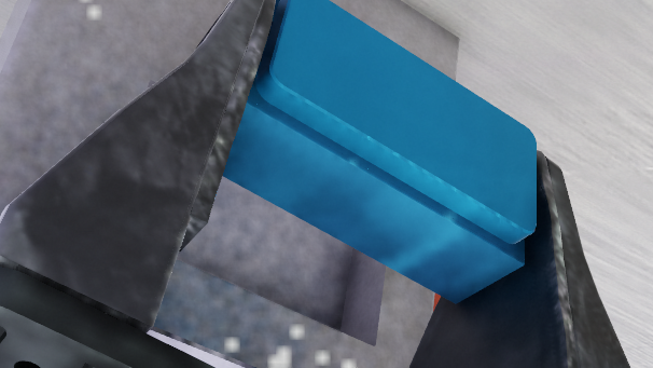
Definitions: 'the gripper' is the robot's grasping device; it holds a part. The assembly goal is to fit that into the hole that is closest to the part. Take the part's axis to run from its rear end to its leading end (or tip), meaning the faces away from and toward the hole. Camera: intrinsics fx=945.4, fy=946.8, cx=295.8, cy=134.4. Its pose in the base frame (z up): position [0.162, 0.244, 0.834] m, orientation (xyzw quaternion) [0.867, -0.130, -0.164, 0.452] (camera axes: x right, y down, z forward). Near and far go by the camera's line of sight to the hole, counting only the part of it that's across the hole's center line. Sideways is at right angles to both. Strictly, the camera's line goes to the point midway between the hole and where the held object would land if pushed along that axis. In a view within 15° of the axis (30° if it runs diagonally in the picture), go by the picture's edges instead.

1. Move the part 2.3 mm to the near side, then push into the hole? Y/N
No. Tilt the part's rear end 8.0 deg toward the bottom of the picture and 3.7 deg to the near side, pivoting on its leading end. Roll it 5.6 deg counterclockwise, as seen from its rear end. Then make that move, and guide it straight in.
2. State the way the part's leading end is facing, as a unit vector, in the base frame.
[-0.80, -0.58, 0.14]
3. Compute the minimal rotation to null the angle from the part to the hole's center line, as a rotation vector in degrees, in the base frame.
[4, -7, -3]
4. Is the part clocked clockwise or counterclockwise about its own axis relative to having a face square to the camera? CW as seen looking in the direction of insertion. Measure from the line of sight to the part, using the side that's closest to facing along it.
Counterclockwise
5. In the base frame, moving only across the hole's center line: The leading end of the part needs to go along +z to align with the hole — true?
Yes
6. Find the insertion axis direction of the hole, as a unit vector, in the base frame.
[-0.84, -0.54, 0.00]
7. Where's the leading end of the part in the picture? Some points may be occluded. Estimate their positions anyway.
(340, 171)
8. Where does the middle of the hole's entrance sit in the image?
(265, 216)
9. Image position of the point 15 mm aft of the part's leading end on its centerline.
(386, 133)
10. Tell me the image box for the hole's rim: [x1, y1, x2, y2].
[103, 79, 393, 347]
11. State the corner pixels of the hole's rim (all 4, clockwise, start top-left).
(150, 79), (393, 207), (375, 347), (103, 226)
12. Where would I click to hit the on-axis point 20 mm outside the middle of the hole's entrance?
(320, 185)
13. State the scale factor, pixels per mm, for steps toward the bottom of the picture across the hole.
4.7
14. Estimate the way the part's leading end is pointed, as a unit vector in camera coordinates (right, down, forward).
[-0.54, 0.50, 0.68]
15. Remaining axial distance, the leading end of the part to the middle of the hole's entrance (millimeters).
24.9 mm
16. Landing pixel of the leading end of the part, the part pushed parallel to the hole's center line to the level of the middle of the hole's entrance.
(271, 209)
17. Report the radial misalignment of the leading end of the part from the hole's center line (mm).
2.4
